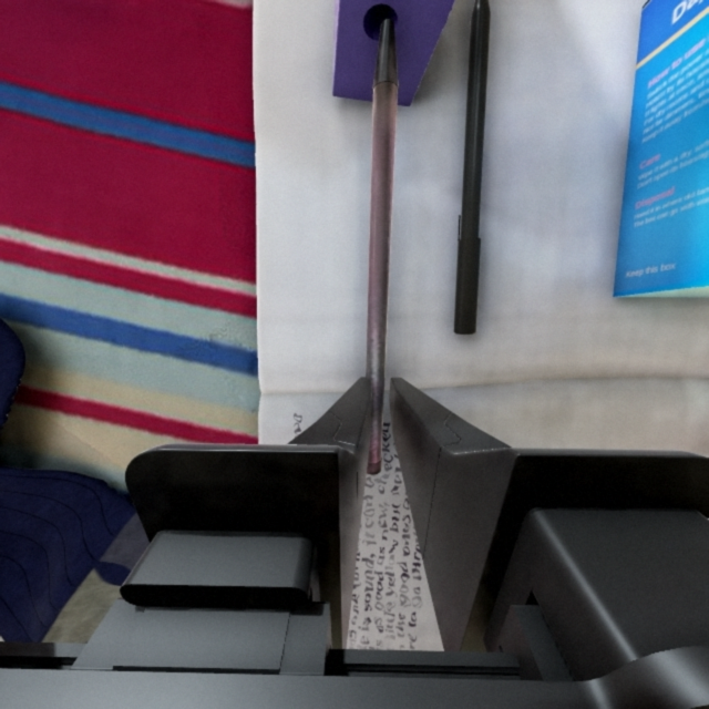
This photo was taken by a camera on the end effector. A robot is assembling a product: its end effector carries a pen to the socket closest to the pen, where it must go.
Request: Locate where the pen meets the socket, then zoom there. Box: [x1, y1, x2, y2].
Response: [320, 0, 490, 170]
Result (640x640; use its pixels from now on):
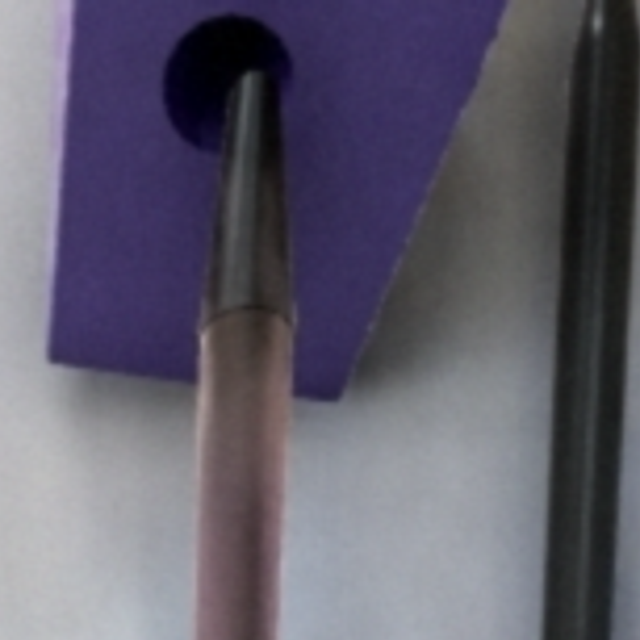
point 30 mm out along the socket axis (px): (214, 489)
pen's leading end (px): (256, 78)
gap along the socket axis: 2.4 mm
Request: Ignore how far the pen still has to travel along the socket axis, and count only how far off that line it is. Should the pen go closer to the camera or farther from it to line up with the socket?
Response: Farther
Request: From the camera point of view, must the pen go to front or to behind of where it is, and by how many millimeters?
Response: To behind, 3.1 mm
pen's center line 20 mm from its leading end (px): (245, 384)
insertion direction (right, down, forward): [0.03, -1.00, -0.09]
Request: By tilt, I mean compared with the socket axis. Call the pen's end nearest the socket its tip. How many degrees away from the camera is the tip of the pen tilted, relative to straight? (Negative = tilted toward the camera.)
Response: -8°
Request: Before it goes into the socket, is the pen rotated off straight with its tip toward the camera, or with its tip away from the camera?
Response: It's rotated with its tip toward the camera.
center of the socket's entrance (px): (227, 88)
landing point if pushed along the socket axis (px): (257, 44)
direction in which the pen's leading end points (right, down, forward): [0.02, -0.97, -0.23]
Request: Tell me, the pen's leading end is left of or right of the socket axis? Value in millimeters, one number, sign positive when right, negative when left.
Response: 2.2
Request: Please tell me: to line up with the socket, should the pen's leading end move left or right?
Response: left
